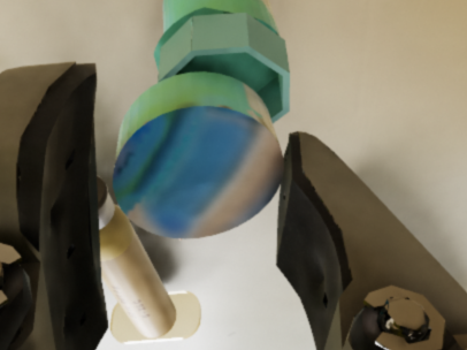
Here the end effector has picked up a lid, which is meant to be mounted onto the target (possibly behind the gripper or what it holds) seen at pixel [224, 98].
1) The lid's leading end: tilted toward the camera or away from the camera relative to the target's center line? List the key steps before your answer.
Leading end at (194, 139)
10 mm back along its center line: (194, 169)
If it were straight, that would be at (193, 179)
The difference has a component of 8.4 px toward the camera
At about 3.15 px/mm, that's 8.4 / 3.15 = 2.7 mm
Its rear end leans asin(2.7 / 10) = 16° that way, so its leading end points away from the camera
So: Away

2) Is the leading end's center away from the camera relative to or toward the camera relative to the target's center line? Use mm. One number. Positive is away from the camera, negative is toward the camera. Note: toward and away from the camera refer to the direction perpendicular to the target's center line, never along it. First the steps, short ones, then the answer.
Leading end at (194, 139), target at (224, 98)
Gap along the axis ≈ 6.1 mm
Pushed straight on, it lands at (194, 117)
Its miss has a component of 19.0 px away from the camera
Scale that way ≈ 3.29 px/mm
Offset = 19.0 / 3.29 = 5.8 mm
So: 5.8
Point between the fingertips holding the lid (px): (195, 142)
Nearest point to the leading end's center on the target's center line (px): (225, 120)
